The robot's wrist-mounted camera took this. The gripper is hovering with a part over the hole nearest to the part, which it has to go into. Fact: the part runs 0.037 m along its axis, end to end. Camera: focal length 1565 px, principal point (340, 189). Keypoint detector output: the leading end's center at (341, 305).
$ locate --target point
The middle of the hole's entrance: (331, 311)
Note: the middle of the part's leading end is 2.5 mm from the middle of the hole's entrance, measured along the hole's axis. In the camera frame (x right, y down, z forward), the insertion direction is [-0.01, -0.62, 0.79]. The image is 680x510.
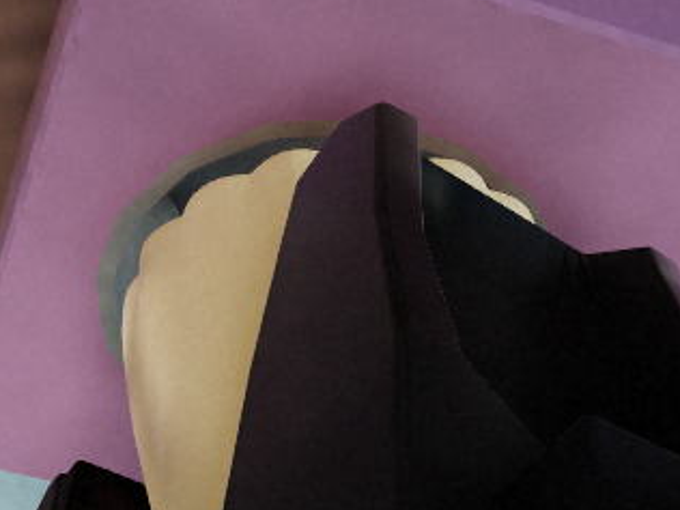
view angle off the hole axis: 43°
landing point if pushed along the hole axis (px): (341, 282)
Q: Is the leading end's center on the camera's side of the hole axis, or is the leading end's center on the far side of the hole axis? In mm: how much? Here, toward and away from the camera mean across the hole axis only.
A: 2.8 mm to the camera's side
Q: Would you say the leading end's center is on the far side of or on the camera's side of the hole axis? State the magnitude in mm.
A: 2.8 mm to the camera's side
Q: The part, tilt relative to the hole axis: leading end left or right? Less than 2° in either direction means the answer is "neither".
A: left
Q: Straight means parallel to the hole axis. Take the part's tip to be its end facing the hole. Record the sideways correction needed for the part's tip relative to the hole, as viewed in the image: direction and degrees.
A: Right, 4°
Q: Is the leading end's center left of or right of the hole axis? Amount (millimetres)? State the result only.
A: 0.7 mm right
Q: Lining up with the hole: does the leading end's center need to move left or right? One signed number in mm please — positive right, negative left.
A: -0.7
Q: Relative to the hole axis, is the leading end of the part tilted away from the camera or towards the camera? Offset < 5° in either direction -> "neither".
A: neither
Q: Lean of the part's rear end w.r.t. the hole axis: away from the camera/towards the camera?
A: away
